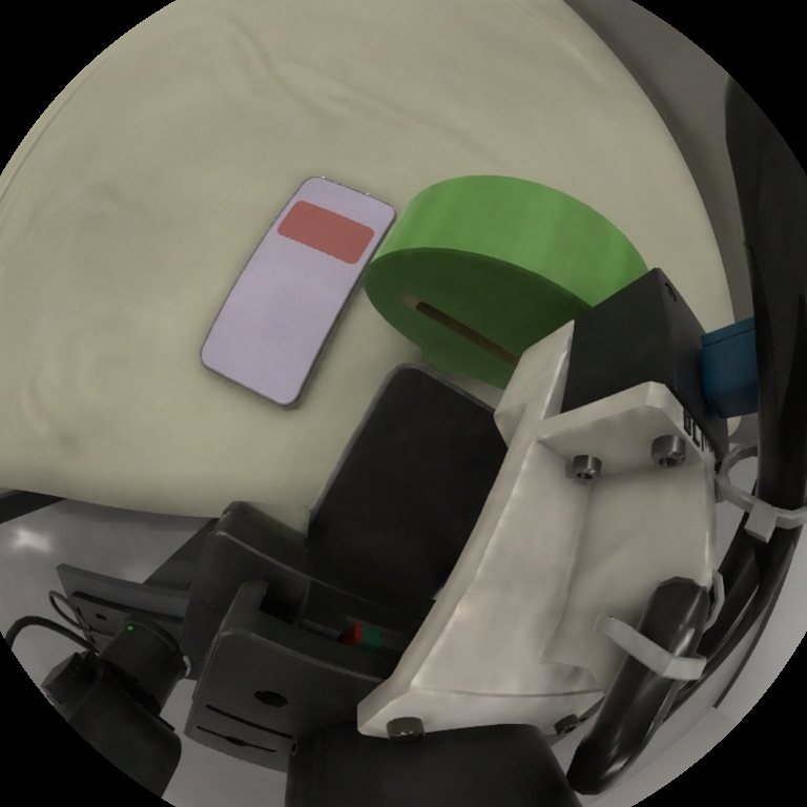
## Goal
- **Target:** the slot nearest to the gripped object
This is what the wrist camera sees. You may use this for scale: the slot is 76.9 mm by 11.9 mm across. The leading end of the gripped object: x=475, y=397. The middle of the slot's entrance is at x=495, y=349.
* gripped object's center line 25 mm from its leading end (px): x=446, y=447
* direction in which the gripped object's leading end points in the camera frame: [0.50, -0.87, -0.05]
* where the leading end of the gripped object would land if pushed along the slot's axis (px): x=494, y=352
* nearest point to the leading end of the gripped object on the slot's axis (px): x=475, y=395
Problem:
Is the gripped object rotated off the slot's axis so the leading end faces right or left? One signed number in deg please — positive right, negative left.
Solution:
6
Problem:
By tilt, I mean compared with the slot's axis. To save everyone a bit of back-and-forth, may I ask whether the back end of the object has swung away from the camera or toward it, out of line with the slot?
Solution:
Away
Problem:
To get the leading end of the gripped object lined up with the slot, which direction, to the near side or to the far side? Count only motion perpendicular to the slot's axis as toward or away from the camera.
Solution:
near side
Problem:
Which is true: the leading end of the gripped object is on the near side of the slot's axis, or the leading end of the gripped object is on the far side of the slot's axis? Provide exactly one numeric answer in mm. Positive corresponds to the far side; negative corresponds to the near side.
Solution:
4
